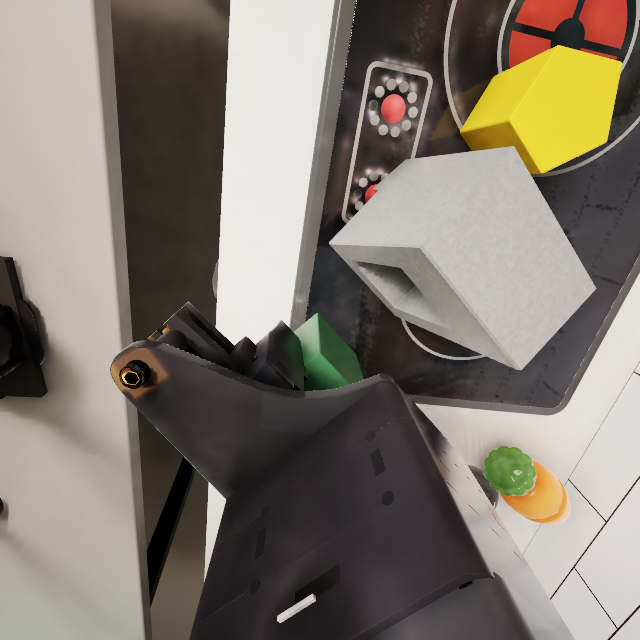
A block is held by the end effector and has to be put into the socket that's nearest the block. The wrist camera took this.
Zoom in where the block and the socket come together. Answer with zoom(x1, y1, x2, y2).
zoom(230, 150, 530, 450)
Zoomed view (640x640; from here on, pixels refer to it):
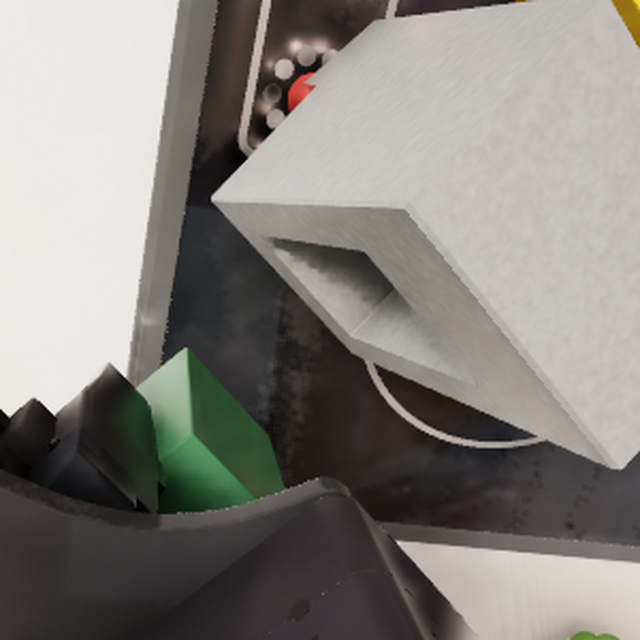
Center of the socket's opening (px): [356, 302]
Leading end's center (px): [238, 435]
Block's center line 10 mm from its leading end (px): [194, 469]
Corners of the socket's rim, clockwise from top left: [257, 234], [364, 251], [480, 388], [350, 336]
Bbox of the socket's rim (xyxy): [257, 234, 480, 388]
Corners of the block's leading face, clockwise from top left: [186, 345], [270, 437], [303, 548], [192, 432]
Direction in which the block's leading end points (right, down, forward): [0.76, -0.62, -0.20]
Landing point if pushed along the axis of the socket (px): [362, 302]
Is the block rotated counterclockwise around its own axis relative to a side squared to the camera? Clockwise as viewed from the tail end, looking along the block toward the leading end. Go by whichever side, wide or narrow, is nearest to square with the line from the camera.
No
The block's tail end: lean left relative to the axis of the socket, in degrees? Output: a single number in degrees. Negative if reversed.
+9
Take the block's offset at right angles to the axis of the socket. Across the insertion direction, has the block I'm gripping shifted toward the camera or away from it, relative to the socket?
It has shifted toward the camera.
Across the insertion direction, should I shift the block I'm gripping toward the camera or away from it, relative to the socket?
I should shift it away from the camera.
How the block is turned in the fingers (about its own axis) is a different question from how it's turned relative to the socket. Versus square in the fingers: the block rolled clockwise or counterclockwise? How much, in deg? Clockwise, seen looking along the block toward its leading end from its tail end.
0°
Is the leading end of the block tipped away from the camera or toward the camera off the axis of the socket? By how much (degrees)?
Toward, 12°
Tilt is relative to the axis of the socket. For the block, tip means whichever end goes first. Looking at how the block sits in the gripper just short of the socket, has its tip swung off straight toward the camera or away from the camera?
Its tip has swung 12° toward the camera.
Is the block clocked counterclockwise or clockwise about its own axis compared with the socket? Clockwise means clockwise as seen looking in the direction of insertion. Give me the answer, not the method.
Counterclockwise
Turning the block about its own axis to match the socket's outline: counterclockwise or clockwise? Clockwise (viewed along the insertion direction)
Clockwise
